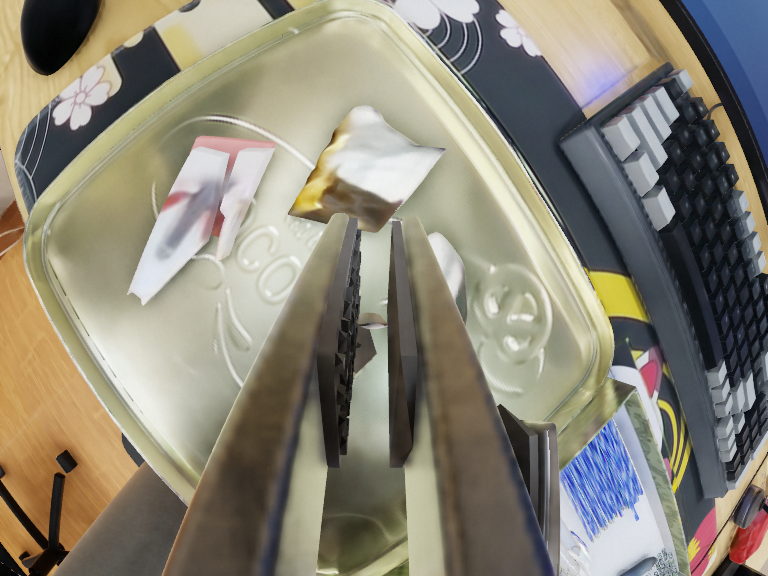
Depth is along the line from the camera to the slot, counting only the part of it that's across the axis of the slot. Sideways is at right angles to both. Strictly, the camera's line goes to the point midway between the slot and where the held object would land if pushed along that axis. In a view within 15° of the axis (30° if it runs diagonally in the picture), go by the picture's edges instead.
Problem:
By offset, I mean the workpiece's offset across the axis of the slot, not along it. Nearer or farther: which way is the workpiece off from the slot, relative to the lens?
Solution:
Farther
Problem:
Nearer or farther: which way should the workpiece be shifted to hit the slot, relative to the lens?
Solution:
Nearer
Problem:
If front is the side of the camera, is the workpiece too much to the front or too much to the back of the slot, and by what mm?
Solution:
Too much to the back, 4.0 mm.
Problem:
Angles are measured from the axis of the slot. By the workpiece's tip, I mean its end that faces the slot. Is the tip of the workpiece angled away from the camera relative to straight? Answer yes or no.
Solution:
yes
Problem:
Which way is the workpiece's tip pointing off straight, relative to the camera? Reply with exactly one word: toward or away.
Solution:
away
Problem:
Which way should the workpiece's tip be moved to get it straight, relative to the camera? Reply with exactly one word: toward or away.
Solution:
toward
